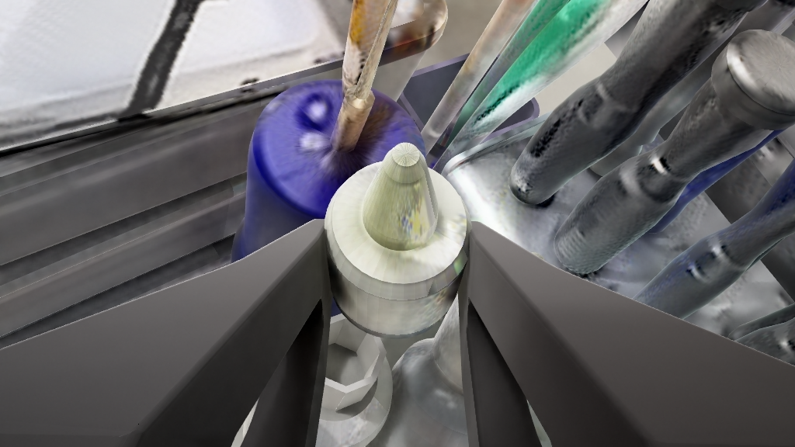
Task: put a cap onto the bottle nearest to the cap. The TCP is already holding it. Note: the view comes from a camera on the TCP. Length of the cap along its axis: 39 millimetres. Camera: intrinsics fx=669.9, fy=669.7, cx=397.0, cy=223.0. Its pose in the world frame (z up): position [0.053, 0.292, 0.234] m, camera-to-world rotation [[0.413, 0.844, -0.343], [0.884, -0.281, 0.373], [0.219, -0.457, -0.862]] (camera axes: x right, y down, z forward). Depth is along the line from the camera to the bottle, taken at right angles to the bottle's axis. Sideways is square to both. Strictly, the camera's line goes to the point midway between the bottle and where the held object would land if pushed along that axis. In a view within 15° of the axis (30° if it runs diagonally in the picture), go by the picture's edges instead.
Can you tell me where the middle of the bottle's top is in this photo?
[345, 351]
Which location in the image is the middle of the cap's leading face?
[392, 277]
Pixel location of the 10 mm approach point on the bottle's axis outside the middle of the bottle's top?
[352, 337]
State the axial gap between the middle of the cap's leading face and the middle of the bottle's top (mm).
36.9 mm
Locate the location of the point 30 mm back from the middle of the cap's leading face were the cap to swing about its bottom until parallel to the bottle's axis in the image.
[439, 192]
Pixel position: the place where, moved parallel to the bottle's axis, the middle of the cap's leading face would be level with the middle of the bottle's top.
[357, 341]
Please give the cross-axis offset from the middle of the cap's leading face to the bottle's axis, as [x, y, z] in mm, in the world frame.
[1.1, -3.3, 0.0]
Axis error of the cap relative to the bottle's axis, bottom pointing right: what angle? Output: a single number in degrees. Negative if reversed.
+10
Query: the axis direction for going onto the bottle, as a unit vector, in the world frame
[0.00, 0.00, -1.00]
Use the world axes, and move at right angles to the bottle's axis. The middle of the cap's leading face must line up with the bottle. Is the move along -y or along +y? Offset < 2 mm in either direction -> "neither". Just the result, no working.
-y
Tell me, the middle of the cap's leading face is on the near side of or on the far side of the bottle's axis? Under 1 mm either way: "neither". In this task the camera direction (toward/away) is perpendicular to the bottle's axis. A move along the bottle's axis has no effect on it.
far side
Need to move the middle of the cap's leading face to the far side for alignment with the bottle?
no
